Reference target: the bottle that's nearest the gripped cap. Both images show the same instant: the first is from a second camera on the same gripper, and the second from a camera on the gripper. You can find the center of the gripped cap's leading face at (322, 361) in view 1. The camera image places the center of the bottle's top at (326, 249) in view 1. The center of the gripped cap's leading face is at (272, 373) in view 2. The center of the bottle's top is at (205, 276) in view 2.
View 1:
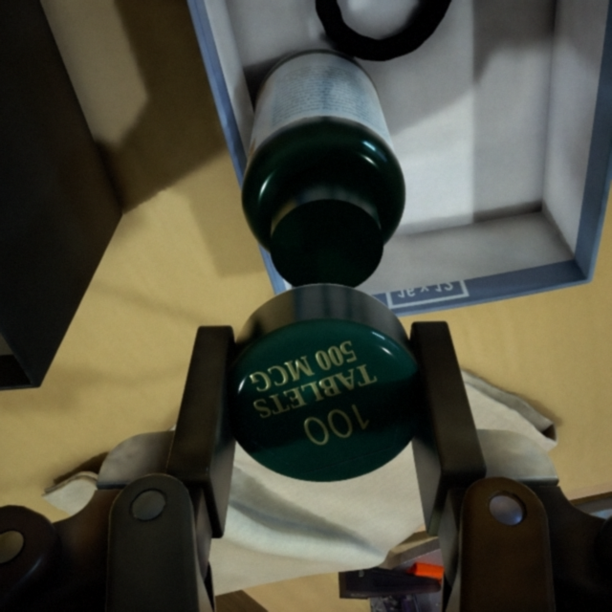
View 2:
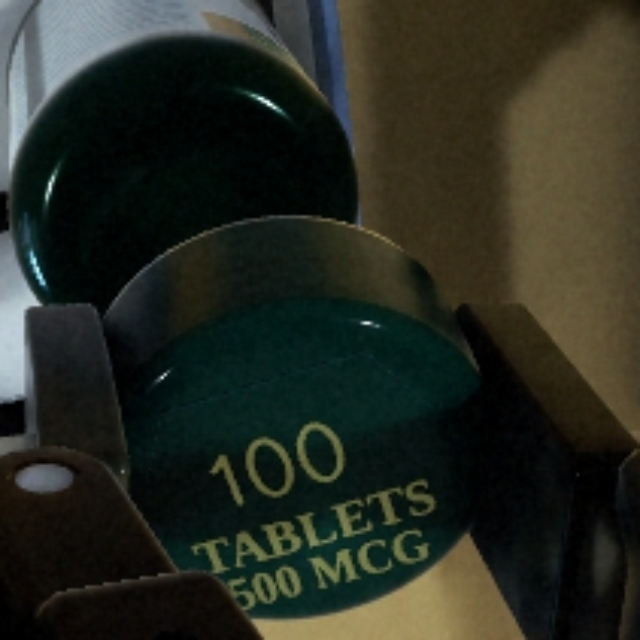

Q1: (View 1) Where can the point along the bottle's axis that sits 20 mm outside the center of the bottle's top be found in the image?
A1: (329, 295)

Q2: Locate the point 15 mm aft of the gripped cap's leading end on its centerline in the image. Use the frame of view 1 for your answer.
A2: (324, 403)

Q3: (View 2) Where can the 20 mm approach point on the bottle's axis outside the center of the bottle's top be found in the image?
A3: (224, 337)

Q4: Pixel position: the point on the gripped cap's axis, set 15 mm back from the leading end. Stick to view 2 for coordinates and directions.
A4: (293, 463)

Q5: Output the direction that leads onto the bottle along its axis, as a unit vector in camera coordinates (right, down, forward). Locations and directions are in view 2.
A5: [-0.03, -0.37, 0.93]

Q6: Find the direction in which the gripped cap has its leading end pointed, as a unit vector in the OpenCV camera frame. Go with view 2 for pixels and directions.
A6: [-0.03, -0.55, 0.84]

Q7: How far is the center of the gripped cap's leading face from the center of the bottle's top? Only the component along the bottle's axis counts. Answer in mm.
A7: 39.0 mm

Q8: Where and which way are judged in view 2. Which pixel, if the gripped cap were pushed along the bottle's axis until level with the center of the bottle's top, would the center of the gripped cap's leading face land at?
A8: (225, 247)

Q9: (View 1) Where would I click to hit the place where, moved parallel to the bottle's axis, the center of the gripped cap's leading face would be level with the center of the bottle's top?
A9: (317, 262)

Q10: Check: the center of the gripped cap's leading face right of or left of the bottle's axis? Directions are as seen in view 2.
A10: right

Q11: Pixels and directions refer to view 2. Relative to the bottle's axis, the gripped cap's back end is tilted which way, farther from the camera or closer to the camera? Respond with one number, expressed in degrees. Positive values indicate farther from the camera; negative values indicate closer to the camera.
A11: 11

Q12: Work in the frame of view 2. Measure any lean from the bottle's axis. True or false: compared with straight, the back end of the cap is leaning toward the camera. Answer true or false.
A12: false

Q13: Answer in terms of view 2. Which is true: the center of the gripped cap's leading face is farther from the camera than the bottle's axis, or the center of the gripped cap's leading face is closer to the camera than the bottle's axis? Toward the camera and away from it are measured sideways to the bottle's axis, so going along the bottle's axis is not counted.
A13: closer

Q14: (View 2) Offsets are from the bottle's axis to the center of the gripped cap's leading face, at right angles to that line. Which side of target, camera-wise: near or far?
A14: Near.

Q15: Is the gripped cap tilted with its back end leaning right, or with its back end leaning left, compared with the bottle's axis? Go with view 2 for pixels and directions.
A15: left

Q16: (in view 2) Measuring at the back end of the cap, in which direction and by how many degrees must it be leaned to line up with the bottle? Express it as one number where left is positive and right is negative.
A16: -4°

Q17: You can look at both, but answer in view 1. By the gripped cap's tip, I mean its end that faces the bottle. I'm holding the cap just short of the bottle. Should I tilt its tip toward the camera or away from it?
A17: Toward the camera.

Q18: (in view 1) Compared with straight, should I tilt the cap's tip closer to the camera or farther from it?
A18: Closer to the camera.
